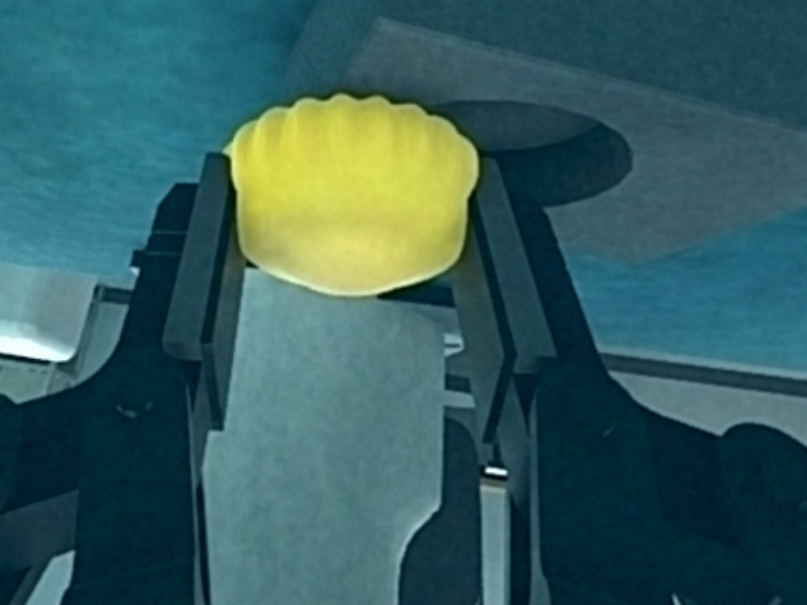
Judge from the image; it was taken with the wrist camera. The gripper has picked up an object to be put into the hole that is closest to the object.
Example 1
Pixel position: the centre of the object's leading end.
[348, 157]

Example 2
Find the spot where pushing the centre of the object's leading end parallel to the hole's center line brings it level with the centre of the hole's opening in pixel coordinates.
[349, 143]

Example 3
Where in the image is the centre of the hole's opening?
[488, 163]

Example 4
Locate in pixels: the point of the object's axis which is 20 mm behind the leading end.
[349, 265]

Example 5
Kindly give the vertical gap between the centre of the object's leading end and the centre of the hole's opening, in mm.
2.7 mm

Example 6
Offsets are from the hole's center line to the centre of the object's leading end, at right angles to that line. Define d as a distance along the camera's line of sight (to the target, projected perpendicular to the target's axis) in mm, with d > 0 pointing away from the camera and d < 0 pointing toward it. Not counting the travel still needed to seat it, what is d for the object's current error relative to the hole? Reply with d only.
-5.0

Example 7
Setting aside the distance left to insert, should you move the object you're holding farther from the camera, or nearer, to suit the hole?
Farther

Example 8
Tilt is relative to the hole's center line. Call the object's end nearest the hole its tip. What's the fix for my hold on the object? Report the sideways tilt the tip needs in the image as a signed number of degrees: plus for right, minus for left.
6°

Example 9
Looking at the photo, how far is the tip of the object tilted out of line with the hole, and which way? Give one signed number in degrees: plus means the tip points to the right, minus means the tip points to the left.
-6°

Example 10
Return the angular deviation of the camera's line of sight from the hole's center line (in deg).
66°

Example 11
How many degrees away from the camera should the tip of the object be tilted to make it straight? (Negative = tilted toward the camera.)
-5°

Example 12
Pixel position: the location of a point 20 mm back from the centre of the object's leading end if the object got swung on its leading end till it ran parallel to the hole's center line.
[338, 268]

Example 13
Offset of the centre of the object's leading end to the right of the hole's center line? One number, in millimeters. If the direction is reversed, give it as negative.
-25.7
